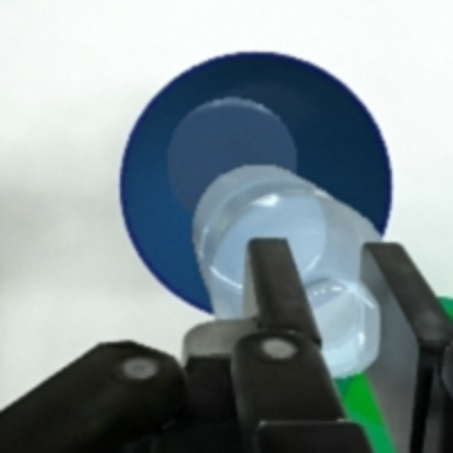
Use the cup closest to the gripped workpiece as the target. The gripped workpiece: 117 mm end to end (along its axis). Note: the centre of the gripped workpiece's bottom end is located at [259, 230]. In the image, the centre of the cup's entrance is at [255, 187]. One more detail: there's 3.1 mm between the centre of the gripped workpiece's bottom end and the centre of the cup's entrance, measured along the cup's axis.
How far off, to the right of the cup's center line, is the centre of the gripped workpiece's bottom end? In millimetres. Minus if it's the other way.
1
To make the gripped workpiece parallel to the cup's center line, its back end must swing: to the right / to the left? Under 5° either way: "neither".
neither
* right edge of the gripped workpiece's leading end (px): [326, 231]
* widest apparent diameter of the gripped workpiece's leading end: 134 px
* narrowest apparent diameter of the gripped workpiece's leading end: 132 px
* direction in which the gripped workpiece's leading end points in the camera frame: [0.05, 0.00, 1.00]
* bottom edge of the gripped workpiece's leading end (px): [259, 297]
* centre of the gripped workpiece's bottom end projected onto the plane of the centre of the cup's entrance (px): [257, 228]
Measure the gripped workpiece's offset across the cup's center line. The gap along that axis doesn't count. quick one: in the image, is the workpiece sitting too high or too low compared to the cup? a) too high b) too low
b
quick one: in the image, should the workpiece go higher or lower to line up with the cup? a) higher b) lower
a
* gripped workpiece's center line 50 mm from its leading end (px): [282, 261]
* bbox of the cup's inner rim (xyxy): [125, 55, 388, 316]
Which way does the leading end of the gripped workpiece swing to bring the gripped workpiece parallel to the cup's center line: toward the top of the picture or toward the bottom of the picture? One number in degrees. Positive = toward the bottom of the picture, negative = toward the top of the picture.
-1
